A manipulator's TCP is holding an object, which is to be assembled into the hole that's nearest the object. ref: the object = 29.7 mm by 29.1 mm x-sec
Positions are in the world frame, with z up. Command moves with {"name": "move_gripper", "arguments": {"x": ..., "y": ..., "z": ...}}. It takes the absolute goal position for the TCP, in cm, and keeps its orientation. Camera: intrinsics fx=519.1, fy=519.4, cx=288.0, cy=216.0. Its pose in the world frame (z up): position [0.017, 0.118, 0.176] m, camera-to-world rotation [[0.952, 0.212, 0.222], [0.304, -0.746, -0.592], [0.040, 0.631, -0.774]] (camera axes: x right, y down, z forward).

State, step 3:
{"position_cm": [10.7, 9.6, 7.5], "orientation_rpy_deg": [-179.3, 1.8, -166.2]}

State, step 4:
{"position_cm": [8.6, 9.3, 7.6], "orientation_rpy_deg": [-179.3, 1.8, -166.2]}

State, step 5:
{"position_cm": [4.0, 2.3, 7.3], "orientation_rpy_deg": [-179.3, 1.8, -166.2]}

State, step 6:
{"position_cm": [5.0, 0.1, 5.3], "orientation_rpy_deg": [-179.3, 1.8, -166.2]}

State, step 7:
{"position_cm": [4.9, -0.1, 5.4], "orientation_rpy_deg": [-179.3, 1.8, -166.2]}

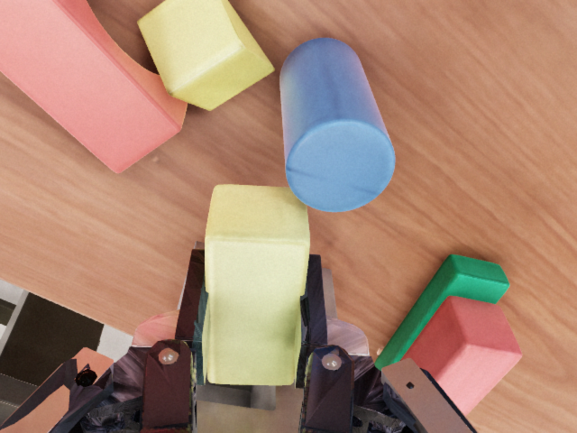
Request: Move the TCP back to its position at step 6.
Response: {"name": "move_gripper", "arguments": {"x": 5.0, "y": 0.1, "z": 5.3}}
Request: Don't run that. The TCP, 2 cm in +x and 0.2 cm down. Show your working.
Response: Now at [4.9, -0.1, 5.4]
Move by [2.0, 0.0, -0.2]
x: 4.9 + 2.0 = 6.9
y: -0.1 + 0.0 = -0.1
z: 5.4 - 0.2 = 5.2
=> {"name": "move_gripper", "arguments": {"x": 6.9, "y": -0.1, "z": 5.2}}
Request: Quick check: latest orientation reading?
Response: [-179.3, 1.8, -166.2]
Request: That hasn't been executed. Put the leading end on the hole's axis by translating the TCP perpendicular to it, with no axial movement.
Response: {"name": "move_gripper", "arguments": {"x": 4.6, "y": -0.1, "z": 5.4}}
